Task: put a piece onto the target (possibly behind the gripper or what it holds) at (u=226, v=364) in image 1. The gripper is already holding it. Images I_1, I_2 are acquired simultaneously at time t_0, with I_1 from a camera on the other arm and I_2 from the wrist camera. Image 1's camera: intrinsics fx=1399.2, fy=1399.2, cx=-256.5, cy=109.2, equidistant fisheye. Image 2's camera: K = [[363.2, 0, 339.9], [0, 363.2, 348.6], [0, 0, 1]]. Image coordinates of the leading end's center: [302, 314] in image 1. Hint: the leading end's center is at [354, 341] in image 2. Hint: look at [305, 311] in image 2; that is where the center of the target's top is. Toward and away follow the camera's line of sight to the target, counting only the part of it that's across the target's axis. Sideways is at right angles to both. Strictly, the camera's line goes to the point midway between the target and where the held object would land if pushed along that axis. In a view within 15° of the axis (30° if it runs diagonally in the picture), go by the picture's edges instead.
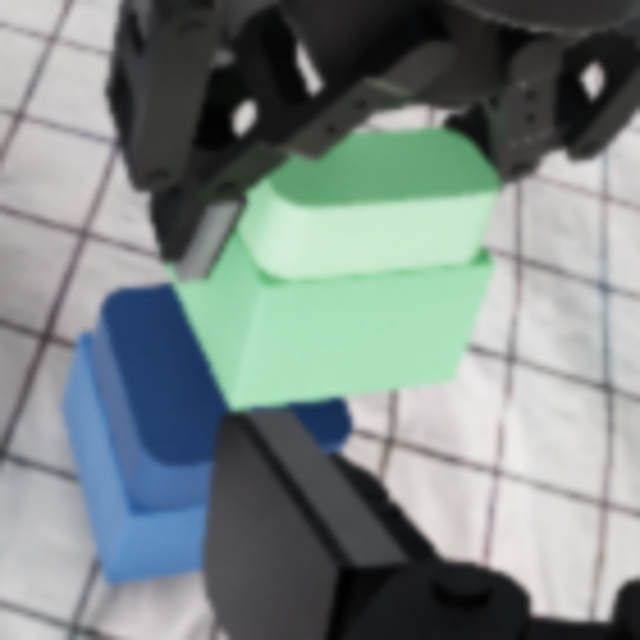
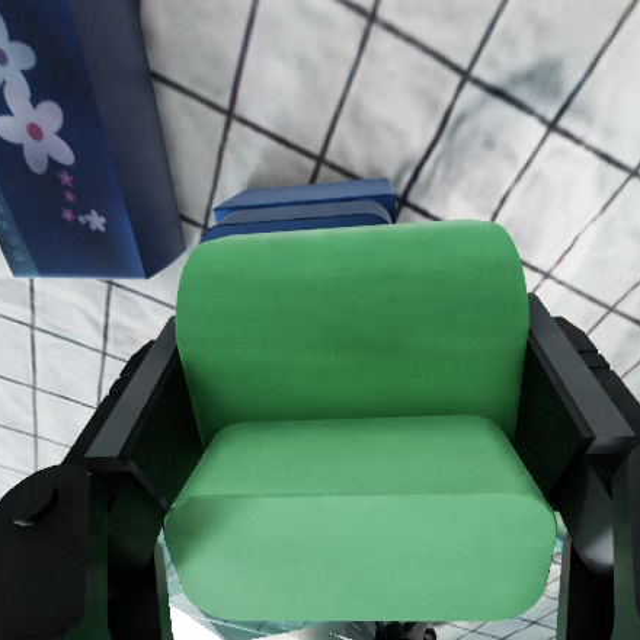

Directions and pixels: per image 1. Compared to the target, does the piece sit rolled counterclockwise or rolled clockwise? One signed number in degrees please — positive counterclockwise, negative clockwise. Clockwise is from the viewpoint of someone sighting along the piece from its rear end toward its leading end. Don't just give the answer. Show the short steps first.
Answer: Across its leading end, its midline runs from [191, 325] to [405, 303]
Matched to the target, that would run from [191, 325] to [405, 303]
So it's rolled about 0°
Final answer: 0
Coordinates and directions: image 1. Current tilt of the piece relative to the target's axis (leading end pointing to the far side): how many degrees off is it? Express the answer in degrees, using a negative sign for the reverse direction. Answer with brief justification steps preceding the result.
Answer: Leading end at [302, 314]
50 mm back along its center line: [344, 152]
If it were straight, that would be at [355, 178]
The difference has a component of 23.4 px to the far side
At about 2.81 px/mm, that's 23.4 / 2.81 = 8.3 mm
Its rear end leans asin(8.3 / 50) = 10° that way, so its leading end points to the near side
Final answer: -10
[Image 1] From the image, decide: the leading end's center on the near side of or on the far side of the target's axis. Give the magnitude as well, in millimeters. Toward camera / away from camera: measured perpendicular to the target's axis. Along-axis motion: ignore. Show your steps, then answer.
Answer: Image 1: leading end at [302, 314], target at [226, 364]
Image 2: leading end at [354, 341], target at [305, 311]
Let g be the gap along the axis, d the offset away from image 1's camera, and s the offset to the right in image 1
s ≈ 14.1 mm
In image 1 it looks 18.6 mm out along the axis: 0.64 g + 0.77 d - 0.02 s = 18.6
In image 2 it looks 4.1 mm out along the axis: 0.47 g - 0.86 d + 0.18 s = 4.1
Solving: g = 19.1 mm, d = 8.6 mm
Final answer: far side, 8.6 mm
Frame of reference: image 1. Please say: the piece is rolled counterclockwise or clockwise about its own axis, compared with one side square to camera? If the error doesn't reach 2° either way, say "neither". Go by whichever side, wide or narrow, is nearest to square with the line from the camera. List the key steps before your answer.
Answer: Across its leading end, its midline runs from [191, 325] to [405, 303]
Square to the camera, that would run from [188, 283] to [415, 345]
So it's rolled about 32° counterclockwise
Final answer: counterclockwise
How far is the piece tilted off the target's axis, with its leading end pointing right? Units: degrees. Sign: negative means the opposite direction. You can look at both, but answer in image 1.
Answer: 5
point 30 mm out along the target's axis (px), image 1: [252, 291]
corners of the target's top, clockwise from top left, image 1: [92, 289], [293, 267], [363, 441], [146, 473]
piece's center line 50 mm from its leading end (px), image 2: [350, 452]
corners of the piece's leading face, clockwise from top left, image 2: [227, 235], [472, 218], [459, 430], [262, 436]
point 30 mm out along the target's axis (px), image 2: [290, 362]
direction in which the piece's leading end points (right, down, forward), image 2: [0.05, -0.37, 0.93]
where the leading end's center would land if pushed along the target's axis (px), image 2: [355, 311]
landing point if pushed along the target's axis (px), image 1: [283, 359]
